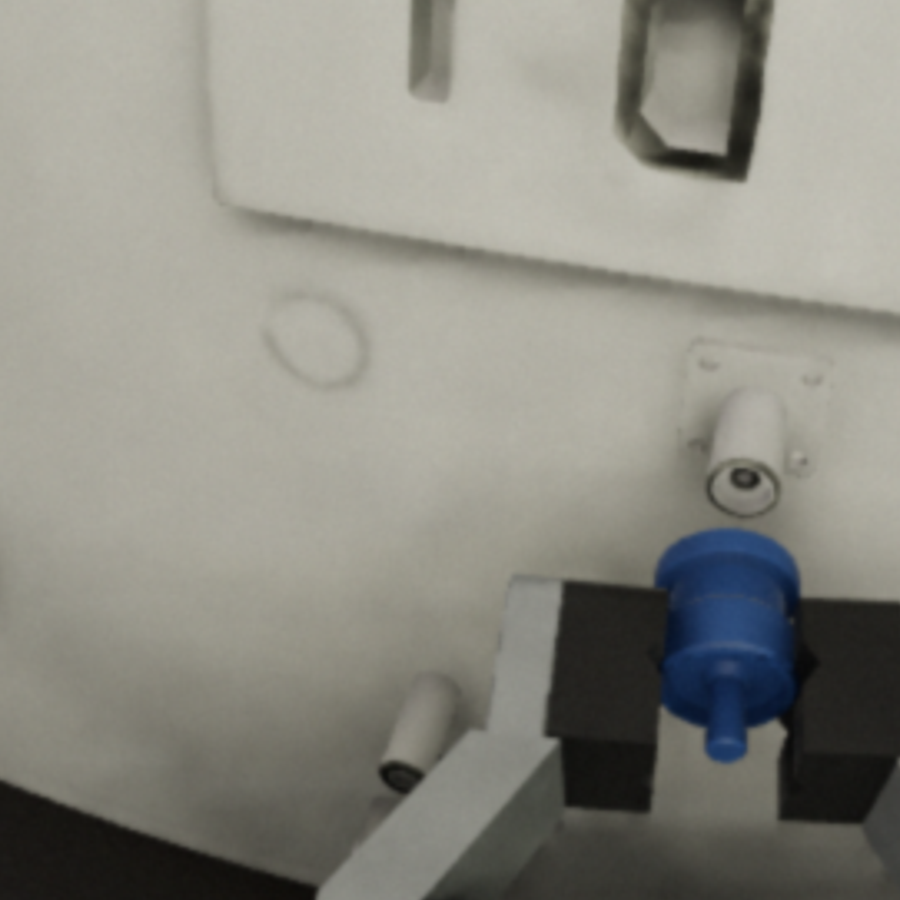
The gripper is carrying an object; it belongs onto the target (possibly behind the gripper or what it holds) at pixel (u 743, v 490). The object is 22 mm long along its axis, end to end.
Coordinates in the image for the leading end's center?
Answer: [727, 575]
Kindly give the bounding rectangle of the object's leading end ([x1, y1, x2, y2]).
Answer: [655, 525, 799, 622]
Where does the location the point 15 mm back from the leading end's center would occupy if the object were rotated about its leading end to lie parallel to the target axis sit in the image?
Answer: [711, 683]
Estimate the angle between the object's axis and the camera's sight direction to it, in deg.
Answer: 46°
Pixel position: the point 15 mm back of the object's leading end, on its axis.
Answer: [726, 689]
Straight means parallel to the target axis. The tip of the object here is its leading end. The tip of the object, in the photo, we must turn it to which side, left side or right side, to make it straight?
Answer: right
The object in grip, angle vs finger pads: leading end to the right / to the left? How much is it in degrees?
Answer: 0°
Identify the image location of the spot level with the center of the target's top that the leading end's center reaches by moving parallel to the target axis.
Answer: [739, 490]
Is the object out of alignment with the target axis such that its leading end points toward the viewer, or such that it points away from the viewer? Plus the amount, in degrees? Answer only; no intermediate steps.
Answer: toward, 3°
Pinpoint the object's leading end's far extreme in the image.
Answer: [720, 622]
